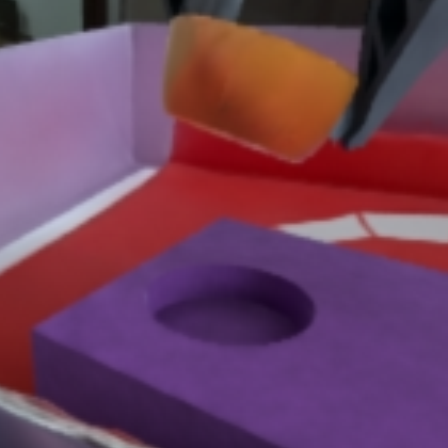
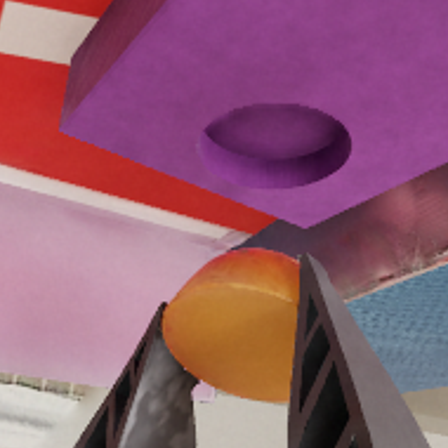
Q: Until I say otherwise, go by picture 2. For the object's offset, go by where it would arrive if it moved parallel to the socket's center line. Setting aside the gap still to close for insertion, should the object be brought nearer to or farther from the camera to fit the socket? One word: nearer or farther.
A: nearer
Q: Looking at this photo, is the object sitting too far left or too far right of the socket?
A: It's sitting too far left.
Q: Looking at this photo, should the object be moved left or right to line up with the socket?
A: It should be moved right.
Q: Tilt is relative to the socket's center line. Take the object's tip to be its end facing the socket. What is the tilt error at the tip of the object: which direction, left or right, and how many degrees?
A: Right, 10.9°
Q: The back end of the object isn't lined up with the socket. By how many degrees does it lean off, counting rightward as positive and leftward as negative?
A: -10.9°
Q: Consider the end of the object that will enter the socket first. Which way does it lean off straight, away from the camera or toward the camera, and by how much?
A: Away from the camera, 22.1°
